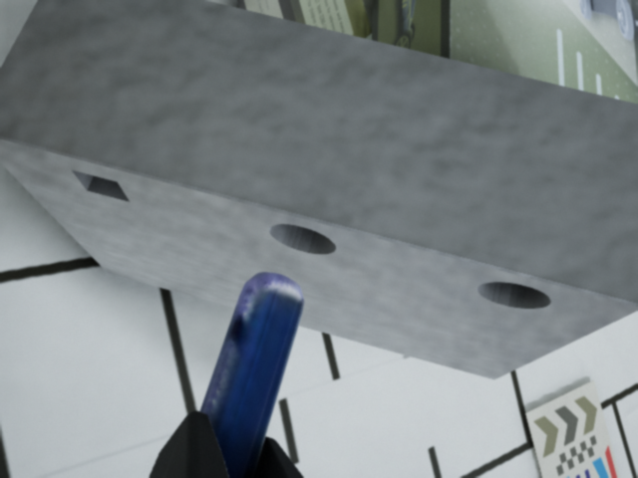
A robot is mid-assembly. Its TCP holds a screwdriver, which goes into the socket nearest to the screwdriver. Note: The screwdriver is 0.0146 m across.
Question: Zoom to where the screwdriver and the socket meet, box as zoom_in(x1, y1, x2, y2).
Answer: zoom_in(70, 88, 460, 478)
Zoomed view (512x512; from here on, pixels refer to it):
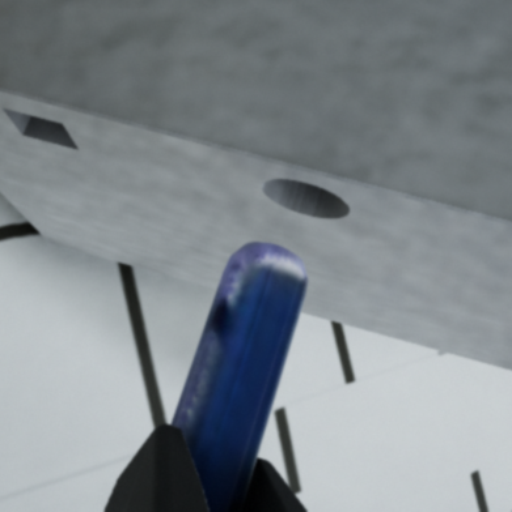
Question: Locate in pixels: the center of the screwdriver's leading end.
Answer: x=275, y=250
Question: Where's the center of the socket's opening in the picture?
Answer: x=305, y=199
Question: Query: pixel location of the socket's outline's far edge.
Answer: x=300, y=213
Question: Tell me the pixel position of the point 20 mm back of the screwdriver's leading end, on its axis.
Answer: x=240, y=359
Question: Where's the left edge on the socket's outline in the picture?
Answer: x=261, y=186
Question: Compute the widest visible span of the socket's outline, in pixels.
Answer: 91
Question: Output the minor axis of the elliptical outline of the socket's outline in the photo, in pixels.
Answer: 31
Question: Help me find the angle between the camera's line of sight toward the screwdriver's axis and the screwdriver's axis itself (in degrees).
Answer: 70
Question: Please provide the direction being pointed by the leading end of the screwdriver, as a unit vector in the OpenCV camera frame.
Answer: [0.26, -0.87, 0.42]
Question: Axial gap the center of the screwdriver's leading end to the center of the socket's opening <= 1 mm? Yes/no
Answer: no
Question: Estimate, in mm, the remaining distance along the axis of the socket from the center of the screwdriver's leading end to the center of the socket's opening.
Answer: 10.5 mm
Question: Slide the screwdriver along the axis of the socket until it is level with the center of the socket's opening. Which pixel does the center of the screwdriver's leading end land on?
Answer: x=292, y=195
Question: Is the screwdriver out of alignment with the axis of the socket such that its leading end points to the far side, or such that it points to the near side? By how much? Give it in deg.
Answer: 4° to the far side
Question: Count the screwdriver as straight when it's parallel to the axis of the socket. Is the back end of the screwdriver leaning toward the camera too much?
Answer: Yes
